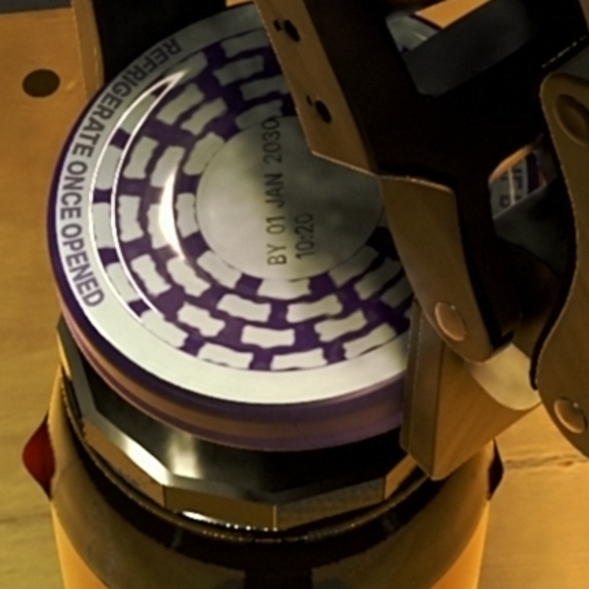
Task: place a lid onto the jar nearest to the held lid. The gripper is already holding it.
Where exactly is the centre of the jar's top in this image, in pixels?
(266, 319)

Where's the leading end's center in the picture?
(296, 224)

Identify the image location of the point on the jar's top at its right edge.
(476, 321)

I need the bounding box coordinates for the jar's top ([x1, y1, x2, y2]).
[59, 156, 472, 502]

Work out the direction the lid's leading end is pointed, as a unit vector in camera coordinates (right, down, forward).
[0.16, 0.50, 0.85]

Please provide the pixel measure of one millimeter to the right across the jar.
6.9

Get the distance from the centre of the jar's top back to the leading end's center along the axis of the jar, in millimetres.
23.9 mm

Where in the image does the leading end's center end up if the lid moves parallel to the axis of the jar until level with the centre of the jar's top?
(294, 323)

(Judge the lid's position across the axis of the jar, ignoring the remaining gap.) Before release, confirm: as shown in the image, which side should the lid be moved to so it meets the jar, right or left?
Left

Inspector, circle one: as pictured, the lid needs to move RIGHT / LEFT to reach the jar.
Left

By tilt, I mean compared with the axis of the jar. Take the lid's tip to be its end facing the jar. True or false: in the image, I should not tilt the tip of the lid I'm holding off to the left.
False

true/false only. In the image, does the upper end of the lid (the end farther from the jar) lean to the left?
true

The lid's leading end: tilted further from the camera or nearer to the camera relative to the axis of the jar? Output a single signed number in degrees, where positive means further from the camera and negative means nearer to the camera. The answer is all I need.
+5.7

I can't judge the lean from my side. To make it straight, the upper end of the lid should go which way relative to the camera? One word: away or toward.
away
